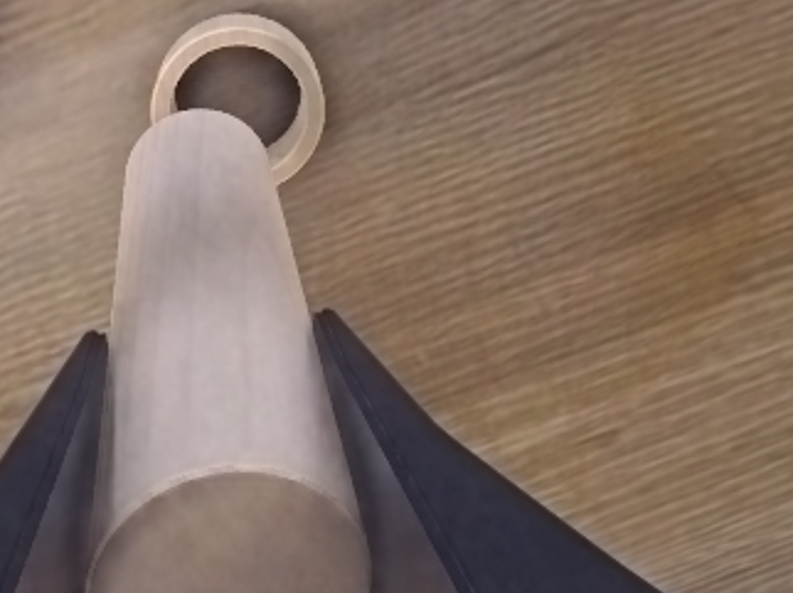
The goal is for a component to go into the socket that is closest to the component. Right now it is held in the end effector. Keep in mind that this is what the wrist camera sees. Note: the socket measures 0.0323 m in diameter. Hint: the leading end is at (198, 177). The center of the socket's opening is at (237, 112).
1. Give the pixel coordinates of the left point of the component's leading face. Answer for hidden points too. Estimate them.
(125, 176)

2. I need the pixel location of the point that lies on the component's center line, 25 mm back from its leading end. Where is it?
(203, 243)

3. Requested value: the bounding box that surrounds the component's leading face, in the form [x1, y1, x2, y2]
[125, 109, 270, 243]

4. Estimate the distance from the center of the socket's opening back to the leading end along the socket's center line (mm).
30.2

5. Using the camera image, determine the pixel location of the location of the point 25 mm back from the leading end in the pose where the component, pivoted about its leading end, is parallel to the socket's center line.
(192, 233)

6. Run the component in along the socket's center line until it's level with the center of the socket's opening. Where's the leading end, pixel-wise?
(204, 126)

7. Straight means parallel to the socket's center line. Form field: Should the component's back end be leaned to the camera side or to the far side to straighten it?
The back end should be leaned 4° to the camera side.

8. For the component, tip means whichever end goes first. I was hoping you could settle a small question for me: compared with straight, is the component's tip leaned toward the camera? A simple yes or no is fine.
Yes

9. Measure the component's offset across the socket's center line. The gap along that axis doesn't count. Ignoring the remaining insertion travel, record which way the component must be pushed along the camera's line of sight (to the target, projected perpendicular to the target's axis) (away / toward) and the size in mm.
Toward, 4.1 mm

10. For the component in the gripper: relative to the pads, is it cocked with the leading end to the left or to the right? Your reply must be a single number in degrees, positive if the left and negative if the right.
0

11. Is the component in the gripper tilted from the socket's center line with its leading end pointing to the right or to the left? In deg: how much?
5° left

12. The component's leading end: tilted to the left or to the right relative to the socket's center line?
Left
